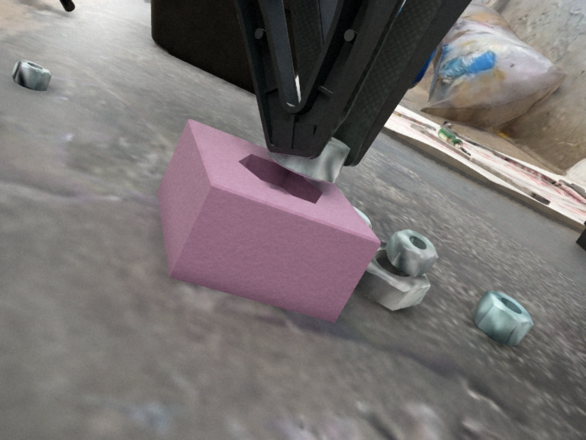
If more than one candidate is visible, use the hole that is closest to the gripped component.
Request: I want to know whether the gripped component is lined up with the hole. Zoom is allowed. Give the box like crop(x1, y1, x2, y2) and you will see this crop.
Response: crop(190, 60, 400, 270)
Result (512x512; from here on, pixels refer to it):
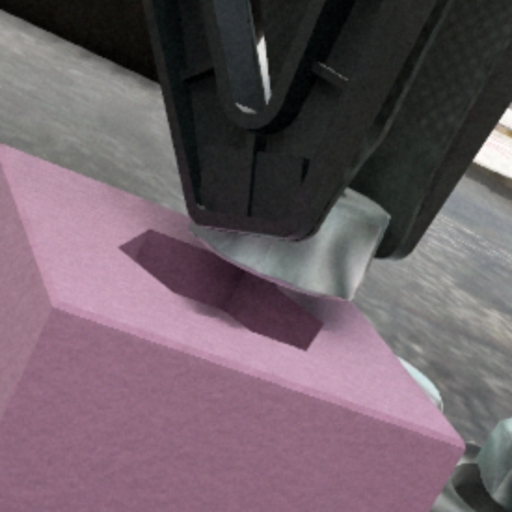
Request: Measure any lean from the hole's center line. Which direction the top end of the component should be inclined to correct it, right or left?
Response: It should be inclined to the right.
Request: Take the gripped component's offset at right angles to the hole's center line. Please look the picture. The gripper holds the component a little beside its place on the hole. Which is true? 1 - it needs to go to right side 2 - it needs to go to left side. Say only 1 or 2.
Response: 2
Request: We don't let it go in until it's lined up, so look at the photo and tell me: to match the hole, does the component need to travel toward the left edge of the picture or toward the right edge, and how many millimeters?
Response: Toward the left edge, 3.7 mm
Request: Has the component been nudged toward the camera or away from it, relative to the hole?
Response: Away from it
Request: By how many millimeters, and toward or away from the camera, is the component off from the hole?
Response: 7.5 mm away from the camera.
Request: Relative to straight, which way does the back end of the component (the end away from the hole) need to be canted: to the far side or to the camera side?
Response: Camera side
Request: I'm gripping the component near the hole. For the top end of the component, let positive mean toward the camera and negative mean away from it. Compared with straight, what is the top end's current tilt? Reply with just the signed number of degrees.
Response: -3
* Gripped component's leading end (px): (274,265)
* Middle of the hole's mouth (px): (224,287)
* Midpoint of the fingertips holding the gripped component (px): (294,221)
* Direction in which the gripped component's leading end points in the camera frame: [-0.37, 0.89, 0.27]
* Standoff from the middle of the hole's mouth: 2.7 mm
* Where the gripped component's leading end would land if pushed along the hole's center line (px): (263,286)
